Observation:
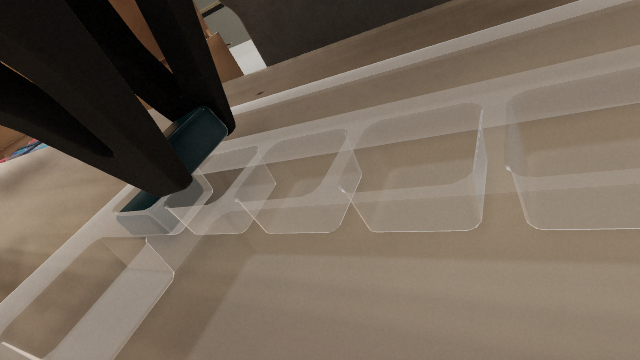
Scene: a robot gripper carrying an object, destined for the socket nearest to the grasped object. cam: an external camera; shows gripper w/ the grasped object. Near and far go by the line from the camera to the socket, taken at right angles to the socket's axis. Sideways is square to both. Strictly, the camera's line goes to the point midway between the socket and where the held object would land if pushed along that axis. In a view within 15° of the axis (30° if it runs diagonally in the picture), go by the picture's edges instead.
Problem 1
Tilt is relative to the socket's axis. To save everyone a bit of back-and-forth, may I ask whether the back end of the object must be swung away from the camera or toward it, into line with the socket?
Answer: Toward

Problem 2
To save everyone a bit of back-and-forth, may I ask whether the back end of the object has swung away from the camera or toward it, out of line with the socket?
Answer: Away

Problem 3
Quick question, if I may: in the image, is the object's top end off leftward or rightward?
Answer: It is off 8° leftward.

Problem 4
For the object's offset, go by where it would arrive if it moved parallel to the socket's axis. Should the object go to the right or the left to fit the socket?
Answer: It should go to the right.

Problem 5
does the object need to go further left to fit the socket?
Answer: no

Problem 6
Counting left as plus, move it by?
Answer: -1.5 mm

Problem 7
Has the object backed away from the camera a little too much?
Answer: Yes
